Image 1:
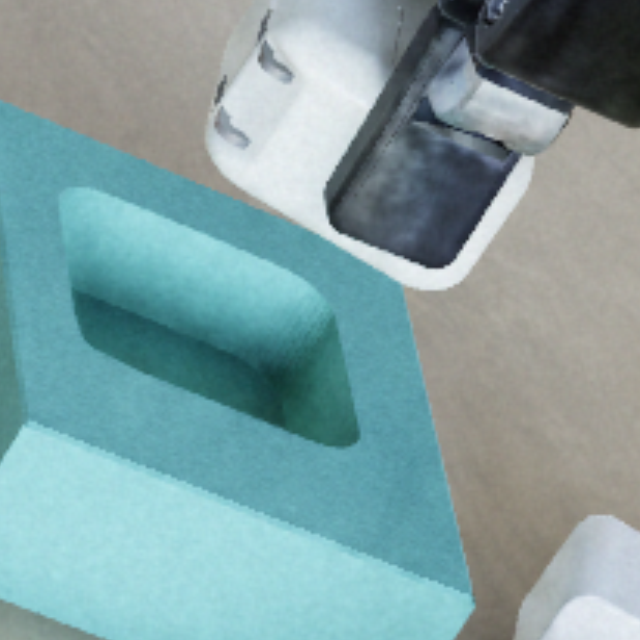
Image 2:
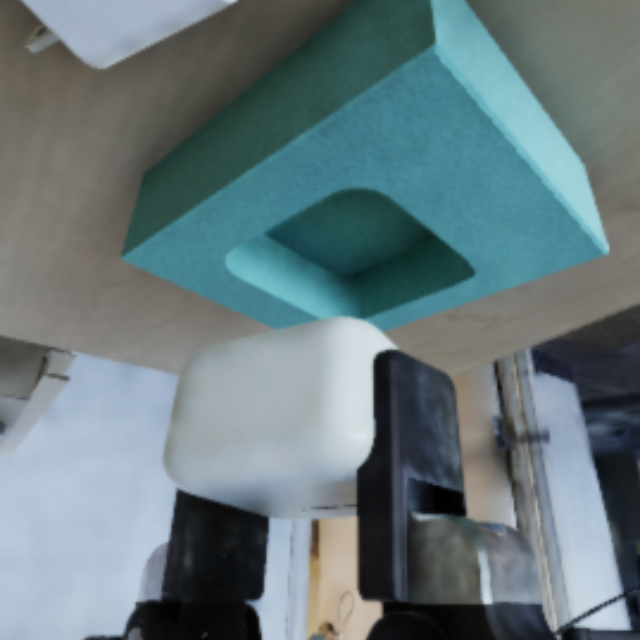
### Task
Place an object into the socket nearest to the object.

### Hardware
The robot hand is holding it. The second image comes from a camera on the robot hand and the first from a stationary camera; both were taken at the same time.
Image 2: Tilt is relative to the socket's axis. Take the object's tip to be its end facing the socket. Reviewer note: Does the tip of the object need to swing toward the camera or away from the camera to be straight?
The tip needs to swing 2° toward the camera.
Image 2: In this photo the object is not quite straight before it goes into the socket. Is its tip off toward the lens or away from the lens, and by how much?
Away from the lens, 2°
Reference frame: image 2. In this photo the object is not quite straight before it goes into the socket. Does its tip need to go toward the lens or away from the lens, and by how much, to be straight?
Toward the lens, 2°
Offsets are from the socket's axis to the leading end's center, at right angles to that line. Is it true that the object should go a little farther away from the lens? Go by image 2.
Yes
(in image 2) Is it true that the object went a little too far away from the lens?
No
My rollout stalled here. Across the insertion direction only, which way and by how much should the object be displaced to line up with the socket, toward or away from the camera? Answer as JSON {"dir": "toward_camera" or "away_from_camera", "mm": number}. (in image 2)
{"dir": "away_from_camera", "mm": 2.3}
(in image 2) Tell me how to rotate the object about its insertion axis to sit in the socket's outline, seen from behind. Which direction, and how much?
Counterclockwise, 13 degrees
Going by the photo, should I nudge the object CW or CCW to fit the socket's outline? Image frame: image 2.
Nudge it 13° CCW.
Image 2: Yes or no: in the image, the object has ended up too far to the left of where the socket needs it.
Yes
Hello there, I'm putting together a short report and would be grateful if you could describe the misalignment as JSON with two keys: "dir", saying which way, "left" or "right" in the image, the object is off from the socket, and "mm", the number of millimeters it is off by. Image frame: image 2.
{"dir": "left", "mm": 6.9}
